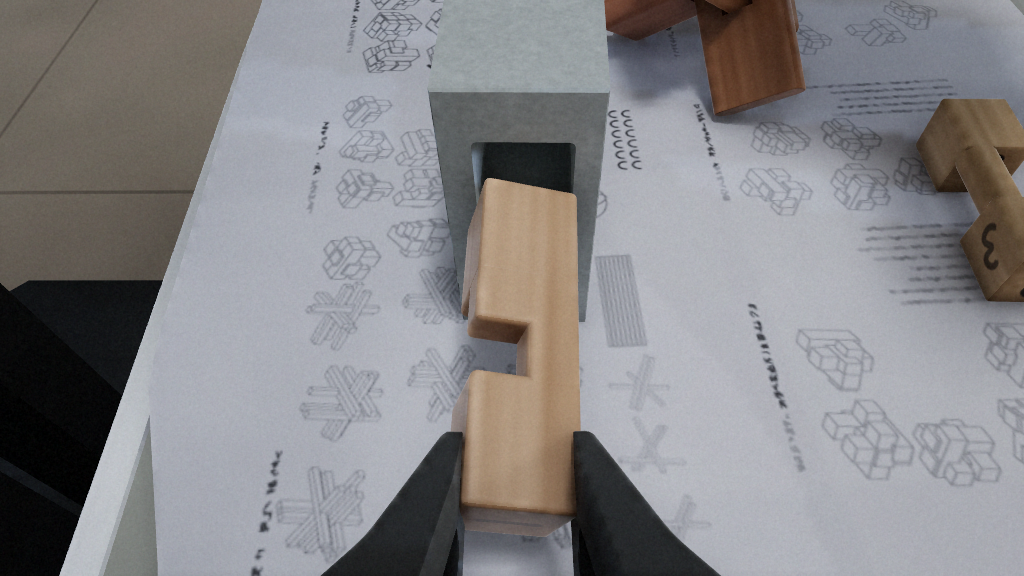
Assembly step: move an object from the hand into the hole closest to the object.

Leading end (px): (520, 211)
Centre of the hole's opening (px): (523, 180)
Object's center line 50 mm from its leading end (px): (511, 448)
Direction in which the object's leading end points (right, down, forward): [0.04, -0.85, 0.52]
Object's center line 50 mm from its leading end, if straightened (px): (509, 439)
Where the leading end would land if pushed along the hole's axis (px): (521, 197)
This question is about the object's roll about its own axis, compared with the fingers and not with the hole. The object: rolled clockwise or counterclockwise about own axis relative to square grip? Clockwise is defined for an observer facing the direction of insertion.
Clockwise
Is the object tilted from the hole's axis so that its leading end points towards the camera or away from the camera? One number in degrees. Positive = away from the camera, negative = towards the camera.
-5
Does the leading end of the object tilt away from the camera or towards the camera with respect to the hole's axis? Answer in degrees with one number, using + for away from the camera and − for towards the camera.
-5
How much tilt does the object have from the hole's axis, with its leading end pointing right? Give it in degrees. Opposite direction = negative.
0
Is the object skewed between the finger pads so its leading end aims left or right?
Right
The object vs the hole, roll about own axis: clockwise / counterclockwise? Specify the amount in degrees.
Clockwise, 16°
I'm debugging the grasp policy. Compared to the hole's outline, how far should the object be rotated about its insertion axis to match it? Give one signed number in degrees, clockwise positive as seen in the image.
-16°
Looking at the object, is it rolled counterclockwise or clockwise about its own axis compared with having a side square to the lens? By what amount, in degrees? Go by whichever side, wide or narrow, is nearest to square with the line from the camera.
Clockwise, 13°
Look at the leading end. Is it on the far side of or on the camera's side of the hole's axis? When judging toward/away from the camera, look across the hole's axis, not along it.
Far side
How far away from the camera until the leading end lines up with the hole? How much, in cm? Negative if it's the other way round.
-0.49
